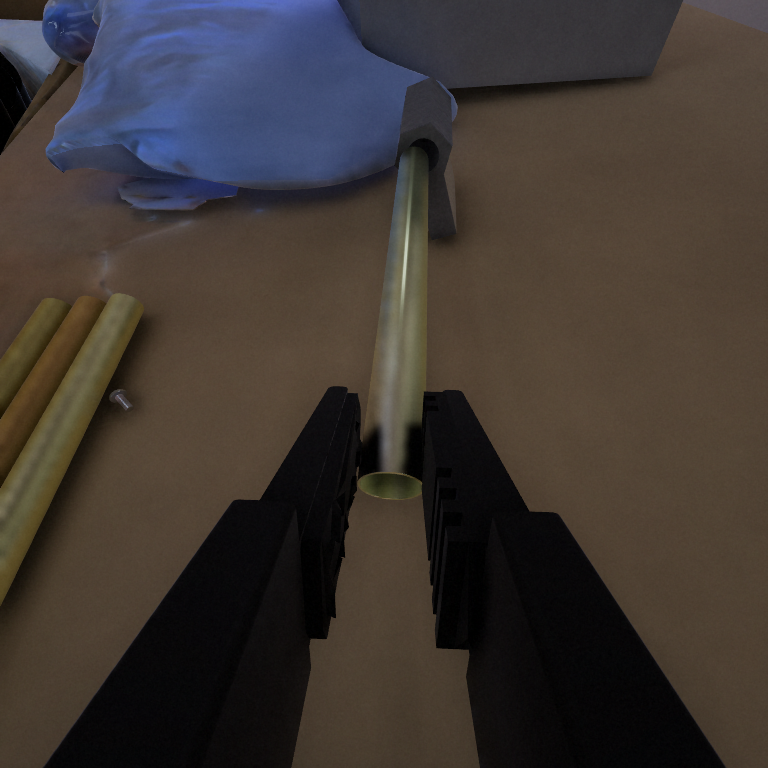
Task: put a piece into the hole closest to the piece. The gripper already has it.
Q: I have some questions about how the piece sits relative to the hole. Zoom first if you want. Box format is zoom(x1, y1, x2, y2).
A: zoom(320, 70, 470, 220)
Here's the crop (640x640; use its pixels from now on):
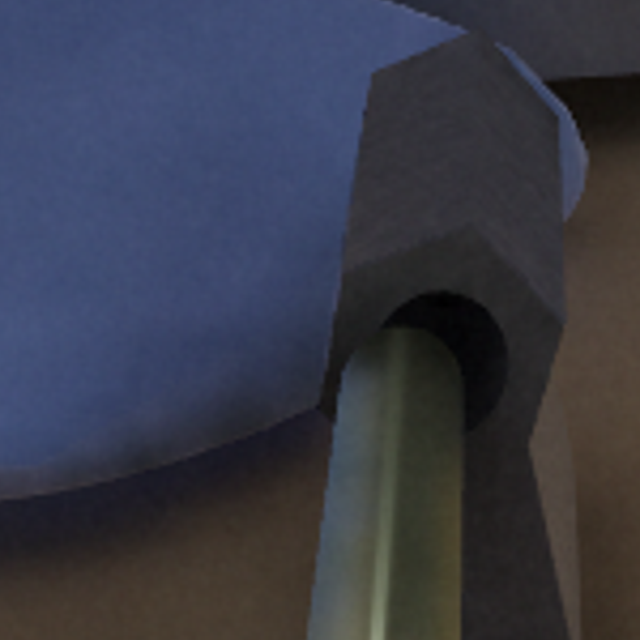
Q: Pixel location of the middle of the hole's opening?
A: [438, 369]
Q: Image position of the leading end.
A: [401, 396]
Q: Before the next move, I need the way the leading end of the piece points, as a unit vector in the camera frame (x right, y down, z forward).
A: [0.08, -0.78, 0.62]
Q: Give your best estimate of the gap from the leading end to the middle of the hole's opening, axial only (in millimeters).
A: 2 mm
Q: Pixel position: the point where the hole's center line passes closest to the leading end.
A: [437, 379]
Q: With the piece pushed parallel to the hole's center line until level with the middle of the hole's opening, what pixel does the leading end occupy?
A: [402, 385]
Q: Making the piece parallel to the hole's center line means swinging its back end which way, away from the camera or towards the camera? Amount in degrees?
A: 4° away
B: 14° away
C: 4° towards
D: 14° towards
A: A
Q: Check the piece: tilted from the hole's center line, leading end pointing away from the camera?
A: yes
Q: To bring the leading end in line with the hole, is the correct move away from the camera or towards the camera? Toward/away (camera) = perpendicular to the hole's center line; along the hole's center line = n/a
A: towards
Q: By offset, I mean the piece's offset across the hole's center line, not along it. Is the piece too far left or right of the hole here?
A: left
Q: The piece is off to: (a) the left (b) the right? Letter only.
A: a
